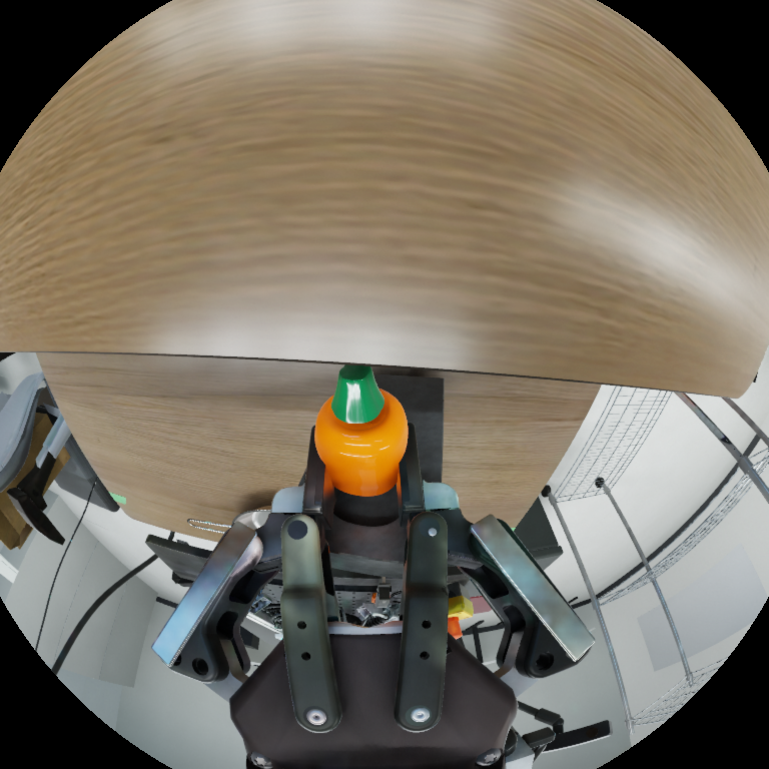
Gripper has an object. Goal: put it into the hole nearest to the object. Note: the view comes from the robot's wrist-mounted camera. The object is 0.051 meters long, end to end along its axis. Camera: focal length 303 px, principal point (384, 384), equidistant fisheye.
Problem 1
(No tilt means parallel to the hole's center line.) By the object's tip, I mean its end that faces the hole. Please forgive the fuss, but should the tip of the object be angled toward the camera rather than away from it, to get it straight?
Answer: Yes

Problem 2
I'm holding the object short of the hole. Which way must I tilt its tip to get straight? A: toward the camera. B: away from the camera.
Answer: A

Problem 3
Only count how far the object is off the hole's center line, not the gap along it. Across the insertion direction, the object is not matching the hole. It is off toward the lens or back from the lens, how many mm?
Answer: Back from the lens, 2.8 mm.

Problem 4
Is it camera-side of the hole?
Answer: No.
